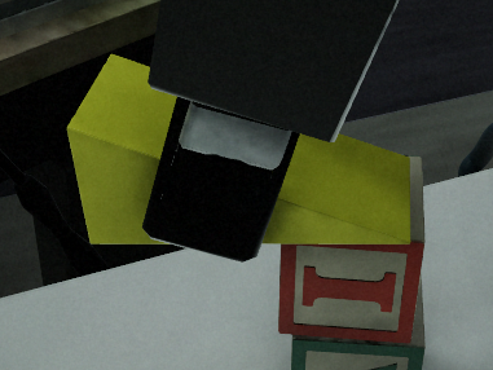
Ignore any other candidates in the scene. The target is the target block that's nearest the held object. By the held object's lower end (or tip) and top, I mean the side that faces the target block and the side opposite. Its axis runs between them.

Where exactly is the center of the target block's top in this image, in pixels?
(355, 191)

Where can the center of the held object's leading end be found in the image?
(258, 199)

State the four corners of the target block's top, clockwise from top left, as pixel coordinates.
(293, 144), (423, 154), (426, 243), (279, 232)

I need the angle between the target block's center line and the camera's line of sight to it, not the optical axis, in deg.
52

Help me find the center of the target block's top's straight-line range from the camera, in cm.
21.0 cm

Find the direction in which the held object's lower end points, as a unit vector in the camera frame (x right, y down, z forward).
[0.05, 0.86, 0.50]

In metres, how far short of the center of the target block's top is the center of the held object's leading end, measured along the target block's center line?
0.0069 m

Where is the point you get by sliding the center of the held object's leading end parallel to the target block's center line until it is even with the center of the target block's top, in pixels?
(258, 226)

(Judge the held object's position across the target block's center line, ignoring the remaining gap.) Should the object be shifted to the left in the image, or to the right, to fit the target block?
It should be shifted to the right.

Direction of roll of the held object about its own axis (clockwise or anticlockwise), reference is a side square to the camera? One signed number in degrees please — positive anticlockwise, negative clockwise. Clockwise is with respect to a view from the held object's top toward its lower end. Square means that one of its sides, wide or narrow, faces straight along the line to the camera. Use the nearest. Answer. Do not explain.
-12

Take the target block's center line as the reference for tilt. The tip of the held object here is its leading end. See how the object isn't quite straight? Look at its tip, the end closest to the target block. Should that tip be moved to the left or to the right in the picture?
Left

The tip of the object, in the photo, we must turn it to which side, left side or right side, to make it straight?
left

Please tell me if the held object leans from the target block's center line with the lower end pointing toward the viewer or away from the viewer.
toward

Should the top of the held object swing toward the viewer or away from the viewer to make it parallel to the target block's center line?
toward

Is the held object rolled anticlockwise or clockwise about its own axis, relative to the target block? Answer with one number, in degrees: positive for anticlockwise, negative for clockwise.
-1

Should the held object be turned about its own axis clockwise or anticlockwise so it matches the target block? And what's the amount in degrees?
1° anticlockwise

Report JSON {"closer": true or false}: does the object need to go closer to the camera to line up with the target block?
{"closer": false}

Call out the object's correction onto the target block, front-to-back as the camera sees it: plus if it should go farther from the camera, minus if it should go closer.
+13.2 mm
